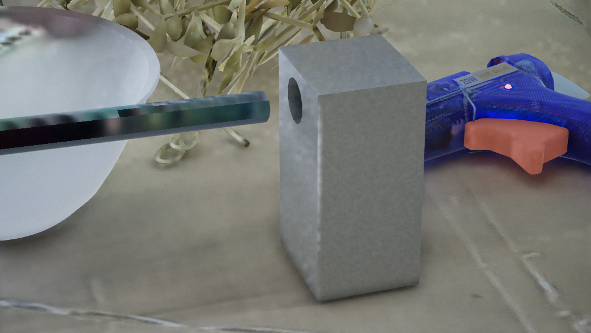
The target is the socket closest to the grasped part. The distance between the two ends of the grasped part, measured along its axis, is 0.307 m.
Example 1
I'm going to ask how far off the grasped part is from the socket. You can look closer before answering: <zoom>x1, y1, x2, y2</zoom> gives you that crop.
<zoom>190, 30, 360, 200</zoom>
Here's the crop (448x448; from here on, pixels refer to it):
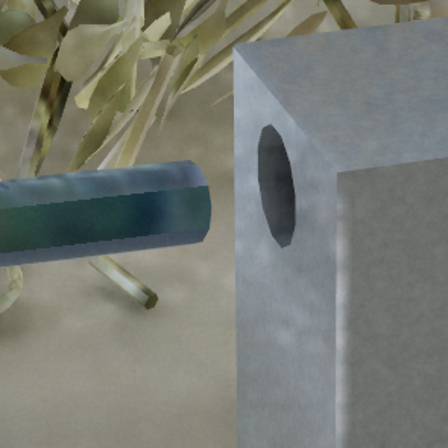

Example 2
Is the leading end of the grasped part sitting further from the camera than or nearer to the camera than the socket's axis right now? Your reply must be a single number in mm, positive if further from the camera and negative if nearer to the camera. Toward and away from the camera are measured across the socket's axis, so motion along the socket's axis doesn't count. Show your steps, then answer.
Leading end at (191, 202), socket at (276, 186)
Gap along the axis ≈ 9.5 mm
Pushed straight in, it lands at (265, 191)
Its miss has a component of 11.1 px further from the camera
Scale that way ≈ 2.29 px/mm
Offset = 11.1 / 2.29 = 4.8 mm
Answer: +4.8

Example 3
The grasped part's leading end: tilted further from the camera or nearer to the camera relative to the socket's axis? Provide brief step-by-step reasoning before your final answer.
If it were straight, the grasped part would be seen about 75° from end-on
It's seen about 62° from end-on
Its back end leans 75 - 62 = 13° nearer to the camera, so its leading end points further from the camera
Answer: Further

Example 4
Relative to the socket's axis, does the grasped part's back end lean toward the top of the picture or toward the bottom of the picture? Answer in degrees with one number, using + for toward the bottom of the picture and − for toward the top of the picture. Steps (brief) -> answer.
Leading end at (191, 202)
20 mm back along its center line: (44, 219)
If it were straight, that would be at (32, 224)
The difference has a component of 3.4 px toward the top of the picture
At about 8.38 px/mm, that's 3.4 / 8.38 = 0.4 mm
Its back end leans asin(0.4 / 20) = 1° that way, so its leading end points toward the bottom of the picture
Answer: -1

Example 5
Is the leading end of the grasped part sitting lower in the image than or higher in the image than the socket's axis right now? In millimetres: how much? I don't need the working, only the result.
Lower, 0.5 mm
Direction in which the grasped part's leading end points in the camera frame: [0.87, -0.12, 0.48]
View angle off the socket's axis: 74 degrees
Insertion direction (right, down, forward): [0.95, -0.14, 0.27]
